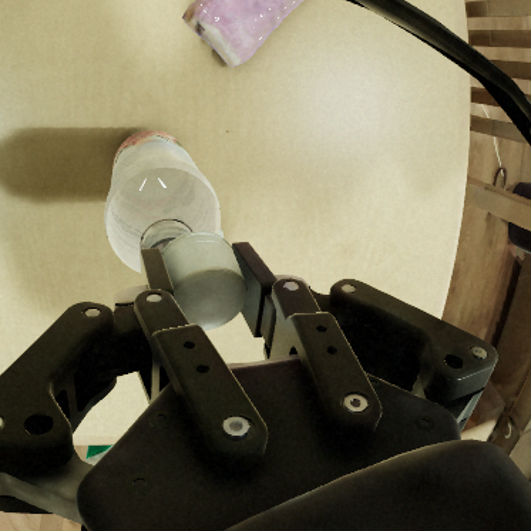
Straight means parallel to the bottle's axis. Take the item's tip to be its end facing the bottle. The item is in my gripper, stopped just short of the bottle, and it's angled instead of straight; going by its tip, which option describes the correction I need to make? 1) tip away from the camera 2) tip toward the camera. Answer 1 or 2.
1
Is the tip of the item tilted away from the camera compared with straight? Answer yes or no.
no
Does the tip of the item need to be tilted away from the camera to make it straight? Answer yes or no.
yes
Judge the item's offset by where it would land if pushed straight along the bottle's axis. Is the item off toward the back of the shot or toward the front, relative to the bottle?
Toward the front
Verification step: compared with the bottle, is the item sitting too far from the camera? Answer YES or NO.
NO
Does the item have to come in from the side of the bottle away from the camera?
No
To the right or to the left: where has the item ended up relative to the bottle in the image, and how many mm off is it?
To the right, 9 mm
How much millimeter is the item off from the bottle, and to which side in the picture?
9 mm to the right
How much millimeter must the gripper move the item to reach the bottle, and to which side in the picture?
9 mm to the left
